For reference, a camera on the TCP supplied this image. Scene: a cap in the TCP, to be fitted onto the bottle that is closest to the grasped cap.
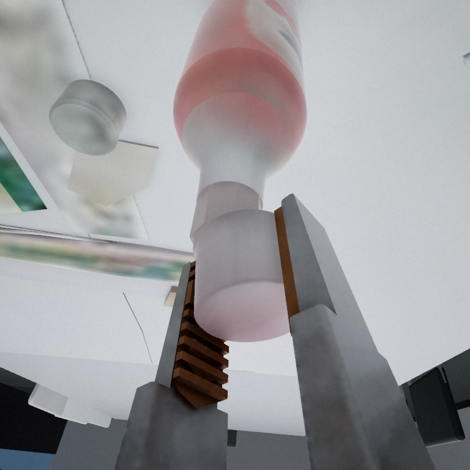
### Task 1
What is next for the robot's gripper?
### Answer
Swing the cap's tail end 7° left and 8° farther from the camera, pivoting on its leading end. Shift the cap 0.68 cm left and 0.99 cm farther from the camera. Then push it straight on.
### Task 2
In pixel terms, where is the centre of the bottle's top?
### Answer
(225, 243)
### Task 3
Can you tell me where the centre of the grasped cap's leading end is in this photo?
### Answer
(246, 249)
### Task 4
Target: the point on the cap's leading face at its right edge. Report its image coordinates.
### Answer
(298, 249)
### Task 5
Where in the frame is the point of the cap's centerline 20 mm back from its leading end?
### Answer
(252, 308)
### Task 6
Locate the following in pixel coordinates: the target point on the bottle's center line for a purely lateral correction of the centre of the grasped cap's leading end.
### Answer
(222, 264)
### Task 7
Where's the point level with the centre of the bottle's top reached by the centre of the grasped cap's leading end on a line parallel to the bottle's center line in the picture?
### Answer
(247, 227)
